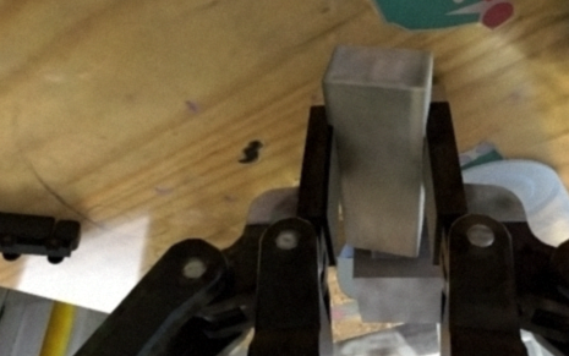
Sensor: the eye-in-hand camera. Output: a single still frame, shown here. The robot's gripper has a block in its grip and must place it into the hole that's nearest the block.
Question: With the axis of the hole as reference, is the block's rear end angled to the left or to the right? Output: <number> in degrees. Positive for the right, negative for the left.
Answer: 0
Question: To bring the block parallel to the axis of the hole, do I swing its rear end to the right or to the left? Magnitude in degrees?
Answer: 0°
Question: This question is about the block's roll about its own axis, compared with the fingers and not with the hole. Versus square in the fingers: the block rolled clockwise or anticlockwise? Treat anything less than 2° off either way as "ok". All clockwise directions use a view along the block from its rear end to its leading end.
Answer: clockwise
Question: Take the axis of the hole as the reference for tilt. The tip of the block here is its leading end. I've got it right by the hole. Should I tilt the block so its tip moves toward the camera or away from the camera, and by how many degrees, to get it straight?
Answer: Tip away from the camera, 6°
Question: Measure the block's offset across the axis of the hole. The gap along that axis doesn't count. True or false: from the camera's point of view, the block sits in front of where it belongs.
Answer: True
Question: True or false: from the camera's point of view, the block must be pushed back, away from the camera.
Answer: True
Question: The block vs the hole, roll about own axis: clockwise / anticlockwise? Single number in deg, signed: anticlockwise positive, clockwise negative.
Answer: -11
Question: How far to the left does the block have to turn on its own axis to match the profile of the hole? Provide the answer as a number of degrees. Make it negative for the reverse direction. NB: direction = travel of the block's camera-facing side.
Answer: -11
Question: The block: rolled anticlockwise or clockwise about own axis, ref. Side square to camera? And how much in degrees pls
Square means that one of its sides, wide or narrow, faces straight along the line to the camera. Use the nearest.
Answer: 12° clockwise
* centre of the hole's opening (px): [407, 237]
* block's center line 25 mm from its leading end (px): [383, 192]
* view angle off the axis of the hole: 26°
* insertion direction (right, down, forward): [0.11, 0.59, 0.80]
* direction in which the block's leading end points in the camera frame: [0.10, 0.67, 0.74]
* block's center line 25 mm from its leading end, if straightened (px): [383, 198]
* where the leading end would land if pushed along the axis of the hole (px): [385, 239]
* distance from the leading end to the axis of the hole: 8 mm
